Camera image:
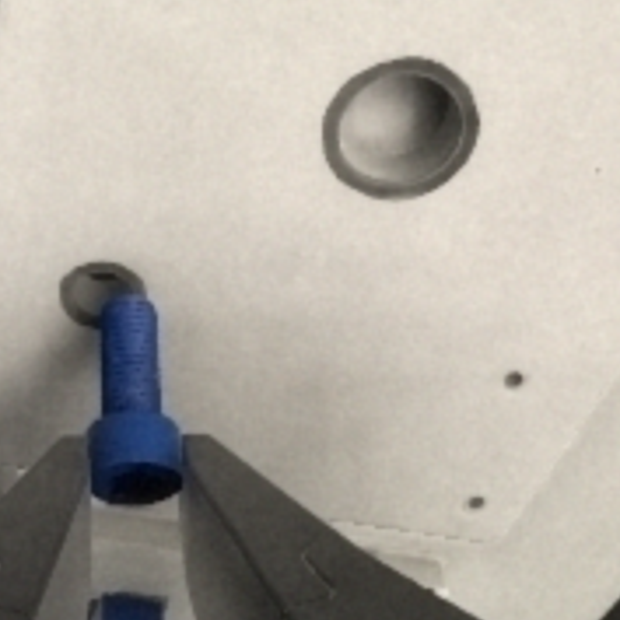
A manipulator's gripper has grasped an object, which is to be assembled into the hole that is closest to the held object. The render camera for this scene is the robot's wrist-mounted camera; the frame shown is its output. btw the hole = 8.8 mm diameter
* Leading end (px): (128, 311)
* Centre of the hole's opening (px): (103, 296)
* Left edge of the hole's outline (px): (73, 296)
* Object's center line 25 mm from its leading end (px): (134, 464)
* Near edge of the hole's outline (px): (103, 272)
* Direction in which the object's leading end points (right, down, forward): [-0.06, -0.82, 0.57]
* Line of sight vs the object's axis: 53°
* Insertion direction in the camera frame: [-0.04, -0.65, 0.76]
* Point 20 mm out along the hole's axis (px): (100, 388)
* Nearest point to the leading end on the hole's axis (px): (102, 311)
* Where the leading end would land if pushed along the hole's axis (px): (128, 296)
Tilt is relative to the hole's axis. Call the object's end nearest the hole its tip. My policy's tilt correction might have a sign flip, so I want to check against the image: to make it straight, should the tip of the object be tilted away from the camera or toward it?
The tip should be tilted away from the camera.
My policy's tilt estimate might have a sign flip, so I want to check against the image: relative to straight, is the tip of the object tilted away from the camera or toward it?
The tip is tilted toward the camera.
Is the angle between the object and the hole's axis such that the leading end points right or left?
Left
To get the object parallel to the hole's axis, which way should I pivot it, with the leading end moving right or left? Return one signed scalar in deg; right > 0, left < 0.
2
